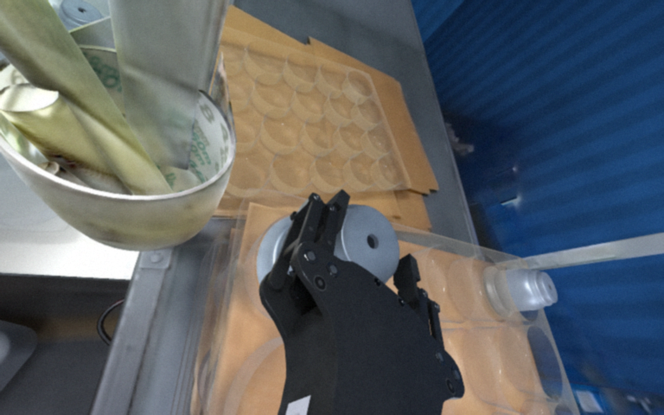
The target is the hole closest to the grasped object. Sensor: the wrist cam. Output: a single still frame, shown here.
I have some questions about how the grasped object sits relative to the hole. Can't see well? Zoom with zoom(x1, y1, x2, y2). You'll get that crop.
zoom(200, 170, 440, 410)
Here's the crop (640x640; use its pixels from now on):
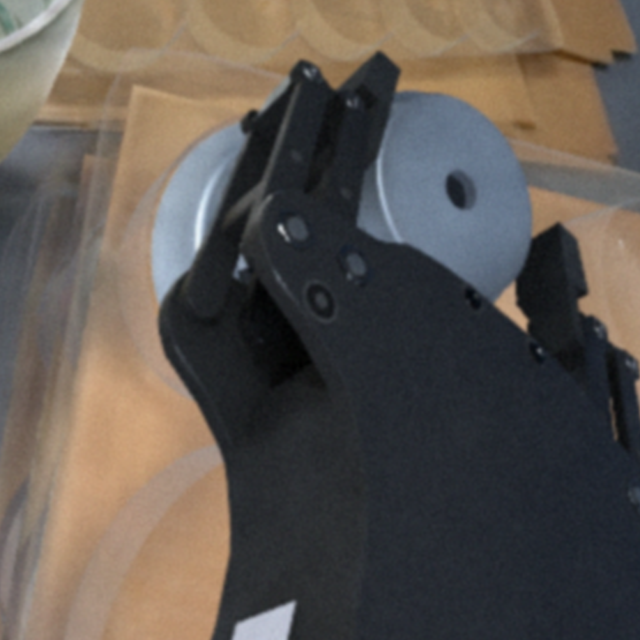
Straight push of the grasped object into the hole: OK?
No. Move the grasped object 4.5 mm away from the camera. Then push it straight in.
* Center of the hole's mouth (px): (298, 250)
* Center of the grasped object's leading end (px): (289, 253)
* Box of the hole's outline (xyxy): [146, 108, 417, 420]
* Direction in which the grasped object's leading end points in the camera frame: [-0.56, 0.36, 0.75]
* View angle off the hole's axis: 31 degrees
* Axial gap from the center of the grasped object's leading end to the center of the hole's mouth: 1.7 mm
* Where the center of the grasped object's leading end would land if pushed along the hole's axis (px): (286, 254)
